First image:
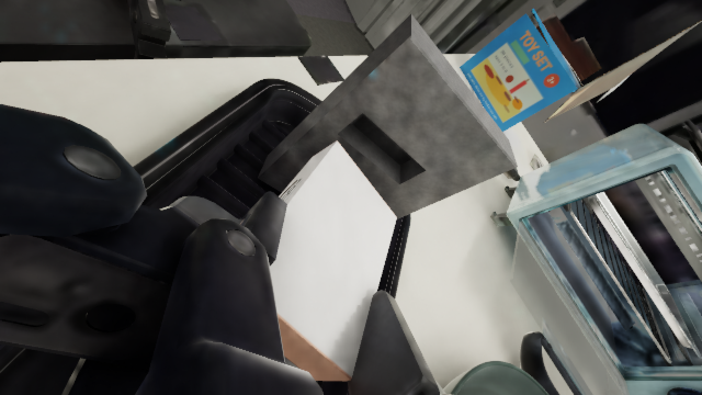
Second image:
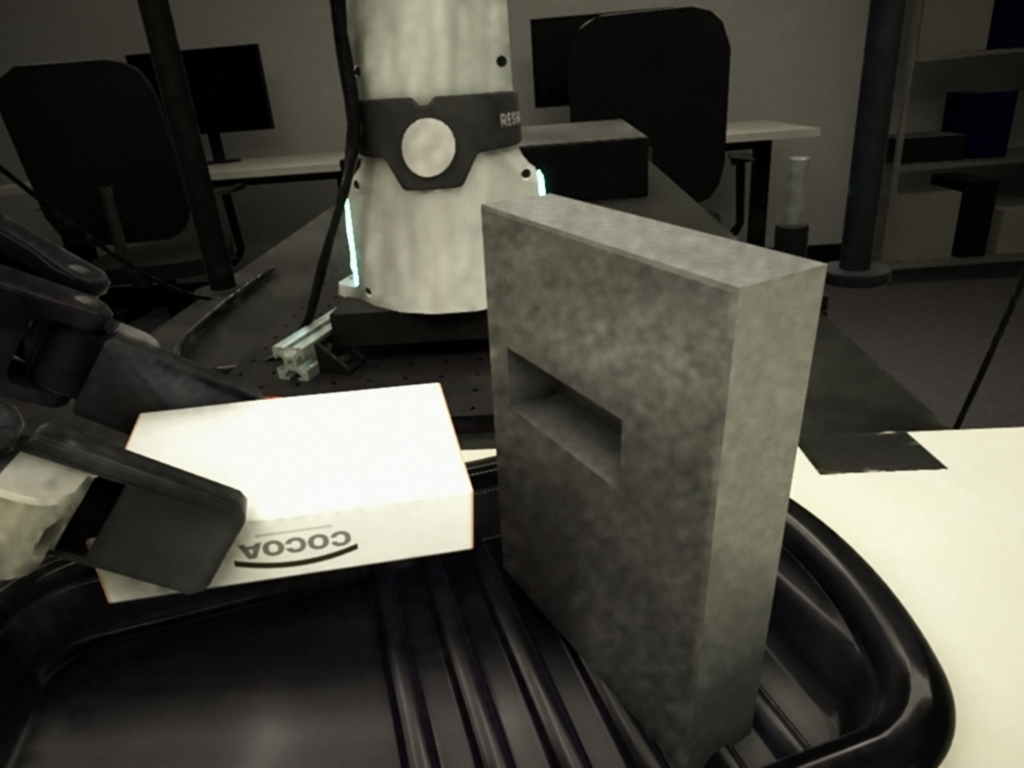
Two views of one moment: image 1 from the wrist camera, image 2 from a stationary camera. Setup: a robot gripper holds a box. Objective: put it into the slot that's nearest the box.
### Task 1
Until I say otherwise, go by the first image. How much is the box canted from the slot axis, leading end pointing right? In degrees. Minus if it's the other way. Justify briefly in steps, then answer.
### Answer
Leading end at [355, 187]
50 mm back along its center line: [312, 271]
If it were straight, that would be at [338, 293]
The difference has a component of 26.1 px left
At about 2.9 px/mm, that's 26.1 / 2.9 = 9.0 mm
Its back end leans asin(9.0 / 50) = 10° that way, so its leading end points right
Final answer: 10
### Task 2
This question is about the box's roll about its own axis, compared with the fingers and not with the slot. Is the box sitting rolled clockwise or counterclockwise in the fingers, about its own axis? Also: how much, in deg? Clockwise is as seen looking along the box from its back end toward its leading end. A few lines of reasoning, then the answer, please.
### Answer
Across its leading end, its midline runs from [324, 148] to [383, 222]
Square in the fingers, that would run from [320, 151] to [387, 220]
So it's rolled about 6° clockwise
Final answer: 6° clockwise
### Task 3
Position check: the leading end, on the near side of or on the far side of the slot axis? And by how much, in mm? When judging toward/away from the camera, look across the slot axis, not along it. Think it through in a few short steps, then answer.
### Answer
The first image: leading end at [355, 187], slot at [383, 152]
The second image: leading end at [455, 458], slot at [558, 412]
Let g be the gap along the axis, d the offset away from the first image's camera, and s the offset to the right in the first image
s ≈ -11.4 mm
In the first image it looks 16.9 mm out along the axis: 0.67 g + 0.74 d + 0.04 s = 16.9
In the second image it looks 27.0 mm out along the axis: 0.87 g - 0.07 d - 0.48 s = 27.0
Solving: g = 24.8 mm, d = 1.0 mm
Final answer: 1.0 mm to the far side
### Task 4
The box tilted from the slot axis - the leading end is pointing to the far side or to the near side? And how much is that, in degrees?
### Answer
13° to the far side
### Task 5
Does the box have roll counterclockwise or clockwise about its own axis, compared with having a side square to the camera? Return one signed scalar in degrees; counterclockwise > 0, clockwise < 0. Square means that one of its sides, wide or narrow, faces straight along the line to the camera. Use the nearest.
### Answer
-30
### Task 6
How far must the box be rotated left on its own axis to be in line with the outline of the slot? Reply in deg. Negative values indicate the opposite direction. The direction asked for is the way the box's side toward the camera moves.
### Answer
5
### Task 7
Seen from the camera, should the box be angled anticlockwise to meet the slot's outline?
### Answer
Yes
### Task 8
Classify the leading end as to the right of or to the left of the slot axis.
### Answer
Left
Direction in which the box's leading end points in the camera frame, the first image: [0.30, -0.58, 0.76]
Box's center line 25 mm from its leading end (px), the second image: [349, 471]
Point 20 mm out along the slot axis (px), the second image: [486, 436]
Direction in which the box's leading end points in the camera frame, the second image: [0.97, -0.10, 0.22]
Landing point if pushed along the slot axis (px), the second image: [541, 428]
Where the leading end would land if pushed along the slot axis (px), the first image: [361, 151]
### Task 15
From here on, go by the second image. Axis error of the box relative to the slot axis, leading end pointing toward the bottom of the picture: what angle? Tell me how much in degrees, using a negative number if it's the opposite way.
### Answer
12
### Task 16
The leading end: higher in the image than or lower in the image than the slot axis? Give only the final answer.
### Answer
Lower
